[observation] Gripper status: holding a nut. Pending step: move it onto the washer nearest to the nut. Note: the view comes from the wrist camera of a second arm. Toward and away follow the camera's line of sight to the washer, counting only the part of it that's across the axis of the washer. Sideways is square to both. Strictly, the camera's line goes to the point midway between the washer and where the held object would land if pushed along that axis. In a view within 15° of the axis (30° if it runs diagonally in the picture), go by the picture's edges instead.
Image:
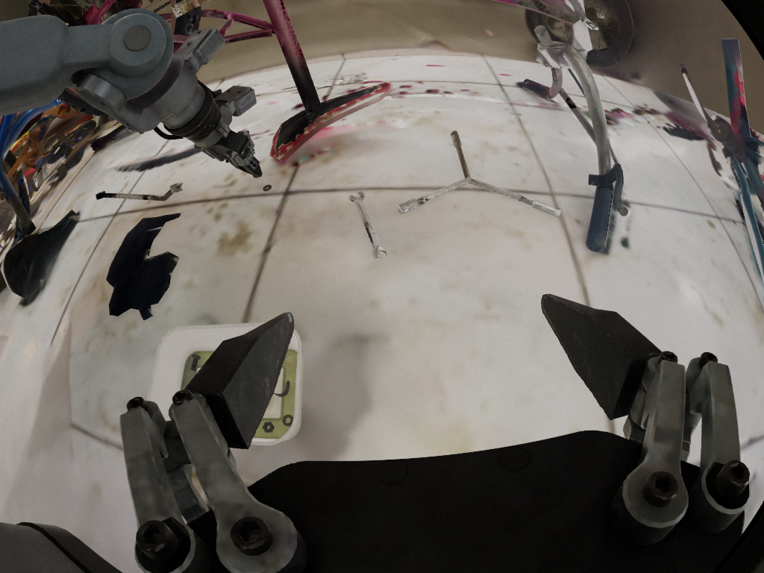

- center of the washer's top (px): [267, 187]
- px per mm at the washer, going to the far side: 0.3
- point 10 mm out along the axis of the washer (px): [265, 183]
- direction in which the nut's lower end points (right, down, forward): [-0.02, 0.49, 0.87]
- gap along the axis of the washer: 34.0 mm
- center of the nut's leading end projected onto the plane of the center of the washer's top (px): [263, 190]
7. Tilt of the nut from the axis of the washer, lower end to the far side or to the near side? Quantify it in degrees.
Can't tell exactly from this view: somewhere between 8 deg to the near side and 22 deg to the far side. I'd look again from closer, or from another side.
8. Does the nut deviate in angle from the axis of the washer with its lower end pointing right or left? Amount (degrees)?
Unclear from this view: probably between 13 deg left and 17 deg right. I'd look again from closer, or from another side.
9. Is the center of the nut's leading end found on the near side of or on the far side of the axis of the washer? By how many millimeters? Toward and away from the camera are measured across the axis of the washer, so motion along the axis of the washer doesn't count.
Hard to tell from this view: somewhere between 14.0 mm to the near side and 1.0 mm to the near side. I'd look again from closer, or from another side.
